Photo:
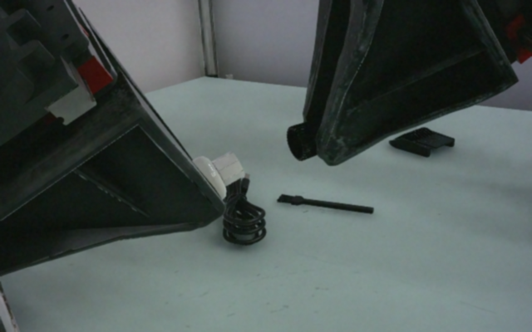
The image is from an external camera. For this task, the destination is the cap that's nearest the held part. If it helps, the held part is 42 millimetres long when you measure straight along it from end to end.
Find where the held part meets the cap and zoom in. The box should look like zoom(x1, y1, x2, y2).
zoom(190, 70, 360, 240)
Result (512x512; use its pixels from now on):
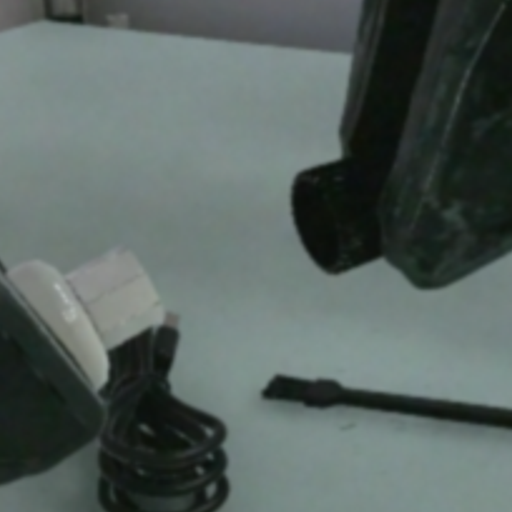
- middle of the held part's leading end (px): (142, 281)
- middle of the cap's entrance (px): (315, 224)
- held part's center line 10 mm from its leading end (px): (79, 316)
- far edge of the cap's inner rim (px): (298, 230)
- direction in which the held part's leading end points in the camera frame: [0.85, -0.48, 0.21]
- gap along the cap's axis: 28 mm
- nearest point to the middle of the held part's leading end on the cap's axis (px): (142, 283)
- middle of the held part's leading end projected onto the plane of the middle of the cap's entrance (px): (316, 222)
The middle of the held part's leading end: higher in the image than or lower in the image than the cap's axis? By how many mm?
0 mm
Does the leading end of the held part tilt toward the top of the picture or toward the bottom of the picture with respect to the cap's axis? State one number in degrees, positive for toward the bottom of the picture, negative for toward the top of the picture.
-10
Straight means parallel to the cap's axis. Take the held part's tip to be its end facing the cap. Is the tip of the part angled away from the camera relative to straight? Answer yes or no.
no
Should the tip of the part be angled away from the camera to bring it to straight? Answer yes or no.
yes
